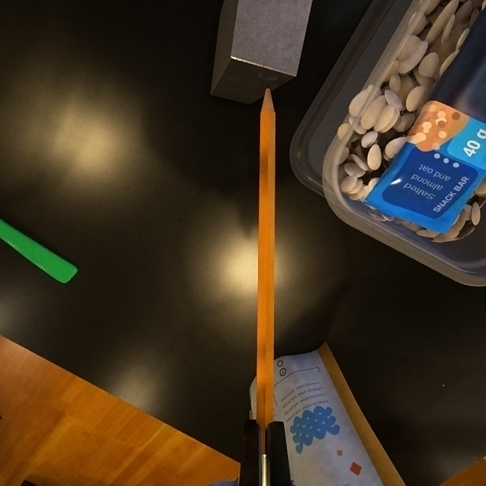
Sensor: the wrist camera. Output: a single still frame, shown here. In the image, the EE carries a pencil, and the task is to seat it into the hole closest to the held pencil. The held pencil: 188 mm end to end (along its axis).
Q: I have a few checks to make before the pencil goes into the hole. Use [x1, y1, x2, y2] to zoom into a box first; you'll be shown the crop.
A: [230, 50, 330, 150]
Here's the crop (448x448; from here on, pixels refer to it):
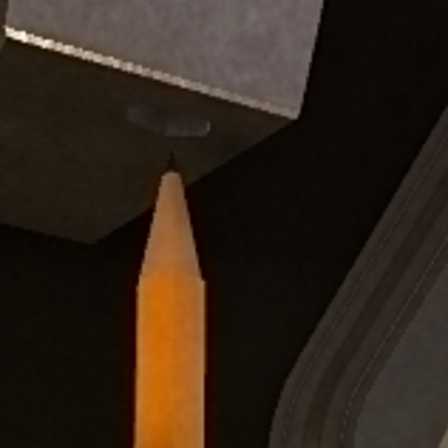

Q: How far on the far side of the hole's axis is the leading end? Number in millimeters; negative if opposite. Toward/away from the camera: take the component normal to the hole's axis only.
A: 0

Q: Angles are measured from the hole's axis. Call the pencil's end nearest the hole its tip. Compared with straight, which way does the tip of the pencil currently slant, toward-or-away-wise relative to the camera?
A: Away from the camera

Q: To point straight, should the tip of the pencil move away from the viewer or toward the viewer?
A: toward

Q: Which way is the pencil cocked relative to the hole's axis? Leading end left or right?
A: Left
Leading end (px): (171, 152)
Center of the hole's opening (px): (167, 121)
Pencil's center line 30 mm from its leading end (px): (169, 417)
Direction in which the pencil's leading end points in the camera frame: [0.02, -0.99, 0.10]
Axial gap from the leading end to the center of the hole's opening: 3 mm
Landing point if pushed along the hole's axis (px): (177, 123)
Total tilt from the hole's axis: 26°
